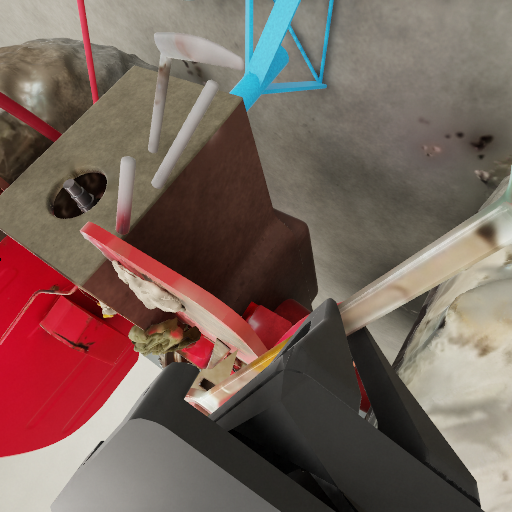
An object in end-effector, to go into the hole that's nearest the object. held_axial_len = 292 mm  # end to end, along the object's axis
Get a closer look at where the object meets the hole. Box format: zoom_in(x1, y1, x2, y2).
zoom_in(100, 312, 300, 512)
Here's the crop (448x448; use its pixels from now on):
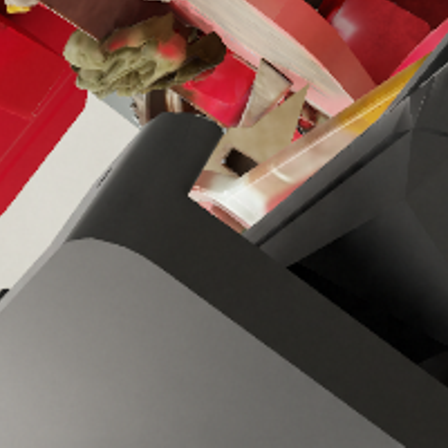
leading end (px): (214, 220)
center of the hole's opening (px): (250, 172)
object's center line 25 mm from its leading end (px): (240, 204)
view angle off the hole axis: 2°
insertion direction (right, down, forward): [-0.07, 0.31, 0.95]
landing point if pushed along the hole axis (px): (247, 189)
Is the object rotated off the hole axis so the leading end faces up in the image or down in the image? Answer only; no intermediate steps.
down
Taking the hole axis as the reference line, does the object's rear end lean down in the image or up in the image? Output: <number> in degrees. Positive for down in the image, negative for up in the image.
-14
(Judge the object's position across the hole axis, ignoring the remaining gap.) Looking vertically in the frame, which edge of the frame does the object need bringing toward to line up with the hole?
The top edge
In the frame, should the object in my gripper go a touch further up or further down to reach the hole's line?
up
